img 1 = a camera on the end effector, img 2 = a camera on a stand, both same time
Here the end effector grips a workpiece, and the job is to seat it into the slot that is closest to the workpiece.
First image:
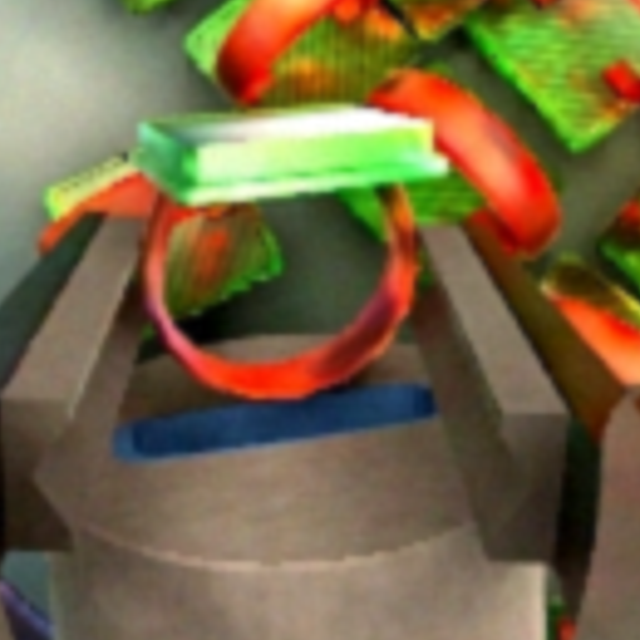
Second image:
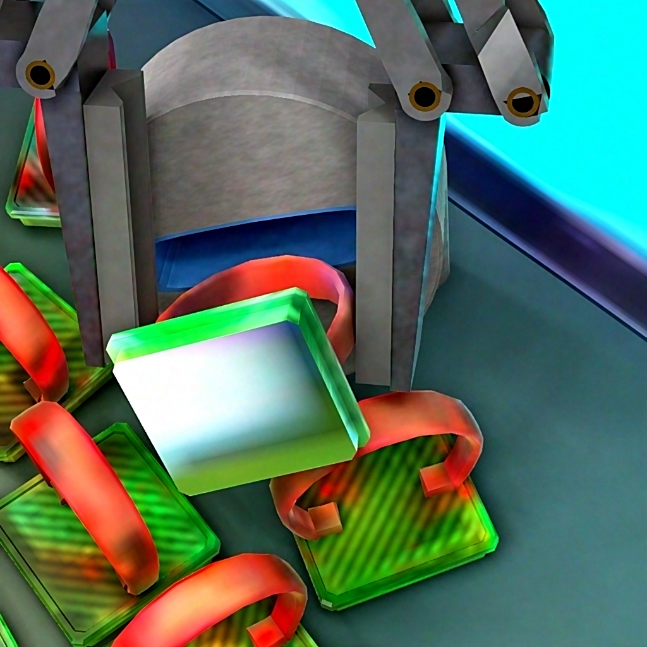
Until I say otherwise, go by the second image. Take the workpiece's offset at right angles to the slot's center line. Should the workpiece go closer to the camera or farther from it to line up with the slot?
Closer

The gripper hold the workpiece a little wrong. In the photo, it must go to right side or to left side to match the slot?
Left side

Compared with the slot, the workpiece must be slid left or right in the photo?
Left
